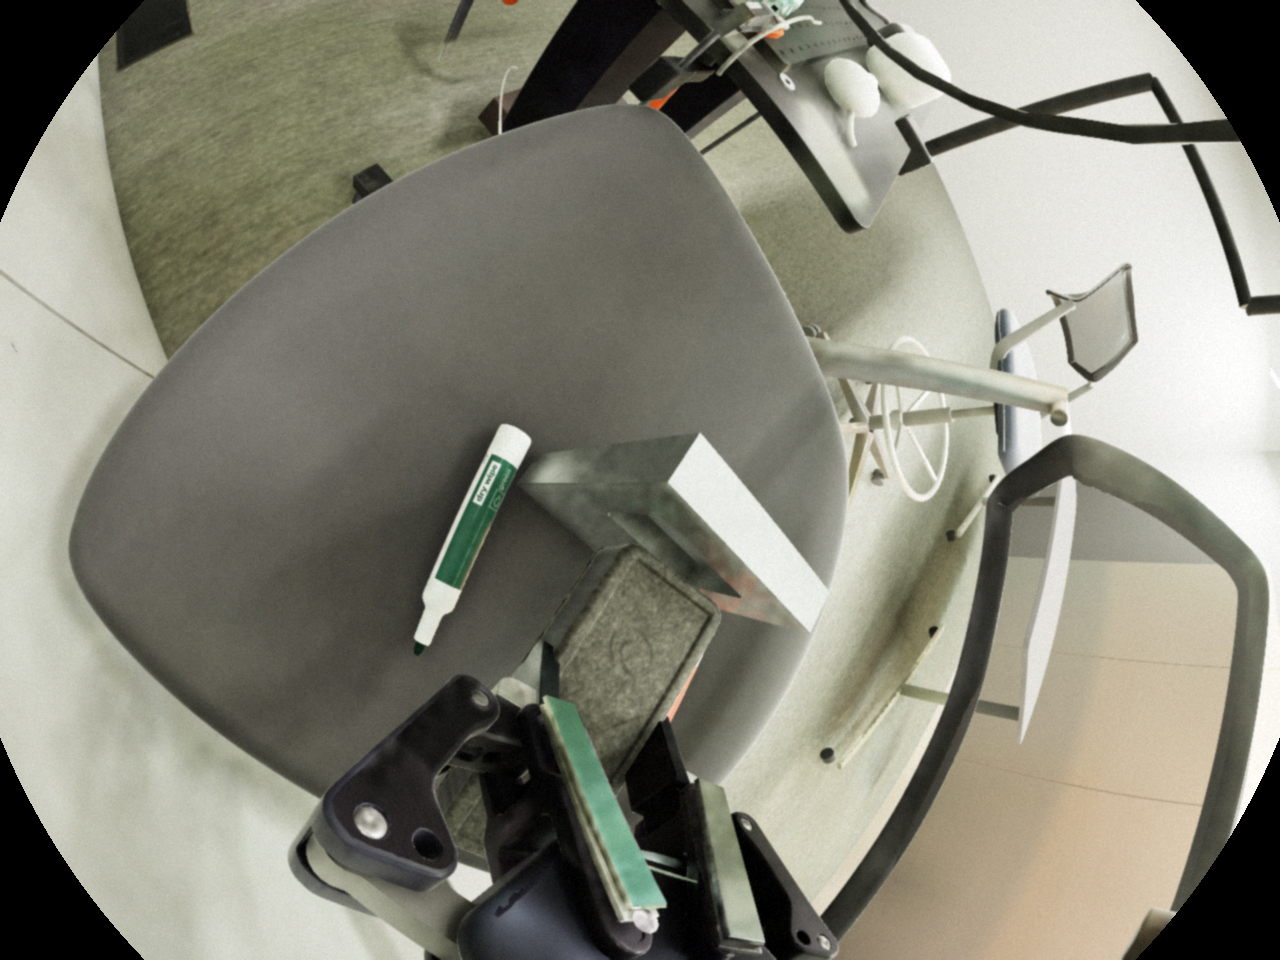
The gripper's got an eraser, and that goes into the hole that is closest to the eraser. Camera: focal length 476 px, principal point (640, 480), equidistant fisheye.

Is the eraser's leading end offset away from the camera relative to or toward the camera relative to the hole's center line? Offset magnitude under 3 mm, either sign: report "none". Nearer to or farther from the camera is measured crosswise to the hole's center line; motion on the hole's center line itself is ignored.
none
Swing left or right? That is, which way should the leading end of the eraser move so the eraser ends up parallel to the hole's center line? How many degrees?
right, 1.1°
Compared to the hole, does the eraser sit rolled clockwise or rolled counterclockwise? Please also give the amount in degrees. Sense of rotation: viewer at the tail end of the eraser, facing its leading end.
counterclockwise, 11.3°
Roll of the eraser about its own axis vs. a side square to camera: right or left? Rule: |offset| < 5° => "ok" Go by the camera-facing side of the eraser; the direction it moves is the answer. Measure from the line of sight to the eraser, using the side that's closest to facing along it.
right
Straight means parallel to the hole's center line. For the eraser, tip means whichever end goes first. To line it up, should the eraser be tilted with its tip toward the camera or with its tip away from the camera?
Tilt it 1.7° with its tip toward the camera.
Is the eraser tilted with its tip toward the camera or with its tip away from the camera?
It's tilted 1.7° with its tip away from the camera.
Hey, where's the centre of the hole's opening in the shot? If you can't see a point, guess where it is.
(674, 556)
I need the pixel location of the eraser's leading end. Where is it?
(663, 574)
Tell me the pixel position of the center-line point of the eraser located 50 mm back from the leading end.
(595, 684)
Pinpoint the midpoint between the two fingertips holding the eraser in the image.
(591, 695)
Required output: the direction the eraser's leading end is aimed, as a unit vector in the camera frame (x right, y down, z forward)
[0.51, -0.77, 0.39]
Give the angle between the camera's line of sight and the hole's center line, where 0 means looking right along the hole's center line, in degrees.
74.0°
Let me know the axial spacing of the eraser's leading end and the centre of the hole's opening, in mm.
8.5 mm
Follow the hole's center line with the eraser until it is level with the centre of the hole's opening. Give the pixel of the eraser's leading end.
(674, 557)
